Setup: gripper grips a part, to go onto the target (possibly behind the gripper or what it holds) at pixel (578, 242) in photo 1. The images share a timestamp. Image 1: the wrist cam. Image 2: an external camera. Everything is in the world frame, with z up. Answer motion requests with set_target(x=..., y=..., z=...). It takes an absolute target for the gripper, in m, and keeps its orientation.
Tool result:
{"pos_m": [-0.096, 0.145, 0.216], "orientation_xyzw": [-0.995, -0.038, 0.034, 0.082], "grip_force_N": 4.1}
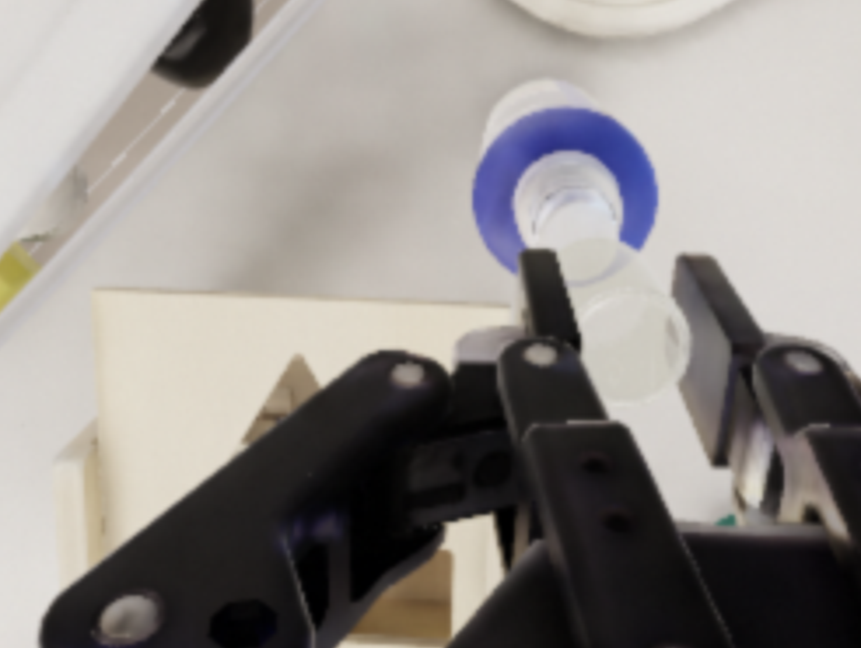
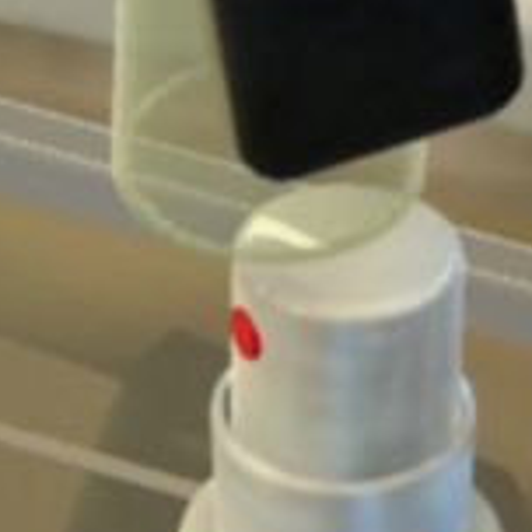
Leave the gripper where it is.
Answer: set_target(x=-0.096, y=0.145, z=0.216)
